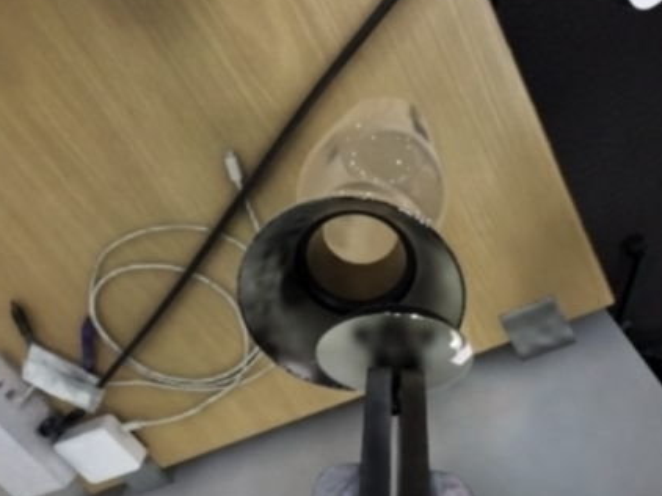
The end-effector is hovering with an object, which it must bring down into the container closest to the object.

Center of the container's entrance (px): [350, 303]
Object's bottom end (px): [393, 340]
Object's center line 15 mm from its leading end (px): [393, 382]
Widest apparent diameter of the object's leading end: 131 px
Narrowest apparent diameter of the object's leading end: 71 px
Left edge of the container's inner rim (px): [242, 291]
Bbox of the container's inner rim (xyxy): [243, 200, 461, 387]
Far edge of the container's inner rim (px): [345, 386]
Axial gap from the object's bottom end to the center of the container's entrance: 10.3 mm
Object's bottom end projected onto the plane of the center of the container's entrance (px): [393, 321]
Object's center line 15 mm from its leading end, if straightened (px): [393, 372]

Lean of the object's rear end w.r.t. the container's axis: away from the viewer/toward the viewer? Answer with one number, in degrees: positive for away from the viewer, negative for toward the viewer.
19

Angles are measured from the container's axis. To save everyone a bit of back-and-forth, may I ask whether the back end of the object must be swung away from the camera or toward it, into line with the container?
Toward

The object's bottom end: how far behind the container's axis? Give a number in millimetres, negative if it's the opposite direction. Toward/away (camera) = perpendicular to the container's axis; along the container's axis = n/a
6.0

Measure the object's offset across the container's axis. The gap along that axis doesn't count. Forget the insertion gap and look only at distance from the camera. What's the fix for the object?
Move it toward the camera.

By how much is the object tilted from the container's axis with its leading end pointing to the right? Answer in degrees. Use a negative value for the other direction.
-3
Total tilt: 19 degrees
